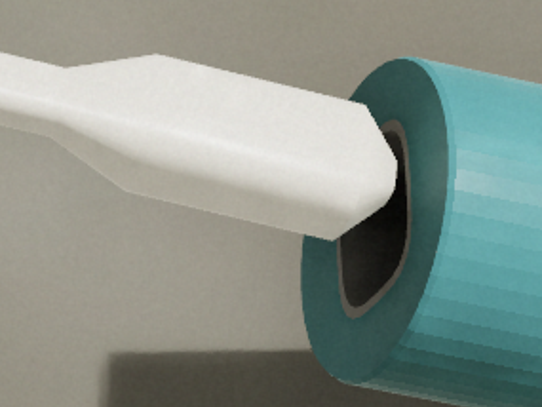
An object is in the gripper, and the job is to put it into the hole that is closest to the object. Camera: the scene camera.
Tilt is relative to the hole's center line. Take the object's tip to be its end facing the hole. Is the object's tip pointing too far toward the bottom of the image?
Yes
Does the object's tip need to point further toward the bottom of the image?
No
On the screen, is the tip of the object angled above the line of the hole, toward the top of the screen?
No
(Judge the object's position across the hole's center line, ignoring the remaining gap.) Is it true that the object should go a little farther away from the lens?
Yes
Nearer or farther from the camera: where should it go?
farther
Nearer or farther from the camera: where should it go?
farther
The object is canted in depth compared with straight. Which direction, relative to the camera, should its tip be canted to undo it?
Away from the camera
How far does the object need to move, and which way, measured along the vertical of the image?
3.6 mm toward the bottom
